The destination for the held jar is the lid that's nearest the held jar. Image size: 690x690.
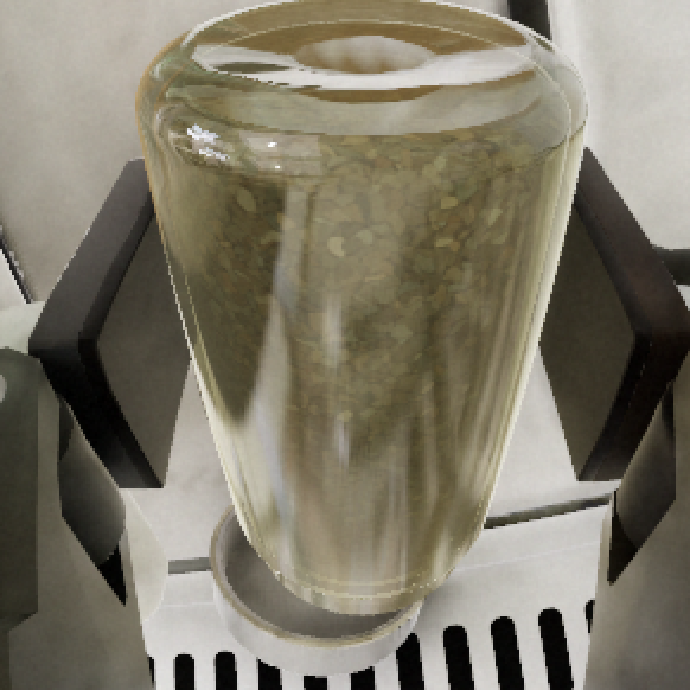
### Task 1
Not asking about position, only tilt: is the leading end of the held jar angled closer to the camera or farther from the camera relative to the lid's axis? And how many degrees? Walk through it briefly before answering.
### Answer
If it were straight, the held jar would be seen about 42° from end-on
It's seen about 30° from end-on
Its rear end leans 42 - 30 = 12° closer to the camera, so its leading end points farther from the camera
=> 12 degrees farther
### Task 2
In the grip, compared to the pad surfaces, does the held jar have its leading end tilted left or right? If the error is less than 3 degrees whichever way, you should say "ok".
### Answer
ok
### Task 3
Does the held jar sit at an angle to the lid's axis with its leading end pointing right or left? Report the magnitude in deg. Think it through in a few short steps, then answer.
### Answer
Leading end at (362, 518)
50 mm back along its center line: (363, 322)
If it were straight, that would be at (408, 284)
The difference has a component of 38.5 px left
At about 7.32 px/mm, that's 38.5 / 7.32 = 5.3 mm
Its rear end leans asin(5.3 / 50) = 6° that way, so its leading end points right
=> 6 degrees right
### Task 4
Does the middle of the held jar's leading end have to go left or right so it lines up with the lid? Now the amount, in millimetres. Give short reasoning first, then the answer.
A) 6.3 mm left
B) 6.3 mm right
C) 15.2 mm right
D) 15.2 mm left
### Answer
Leading end at (362, 518), lid at (323, 551)
Gap along the axis ≈ 11.0 mm
Pushed straight in, it lands at (354, 554)
Its miss has a component of 31.2 px right
Scale that way ≈ 4.93 px/mm
Offset = 31.2 / 4.93 = 6.3 mm
=> A
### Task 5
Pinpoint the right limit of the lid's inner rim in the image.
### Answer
(424, 568)
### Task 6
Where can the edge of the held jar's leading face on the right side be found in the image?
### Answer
(467, 530)
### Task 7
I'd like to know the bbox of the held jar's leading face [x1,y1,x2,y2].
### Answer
[257, 436, 466, 616]
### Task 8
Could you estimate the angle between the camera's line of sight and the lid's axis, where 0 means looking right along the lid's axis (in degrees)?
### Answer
39
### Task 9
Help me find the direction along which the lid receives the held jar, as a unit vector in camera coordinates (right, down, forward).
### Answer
[-0.12, 0.81, 0.58]
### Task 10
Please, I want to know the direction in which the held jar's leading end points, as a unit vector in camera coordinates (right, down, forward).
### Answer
[0.01, 0.68, 0.73]
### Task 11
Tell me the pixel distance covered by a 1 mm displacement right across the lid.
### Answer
4.9
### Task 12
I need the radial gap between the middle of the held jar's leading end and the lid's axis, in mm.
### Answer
6.4
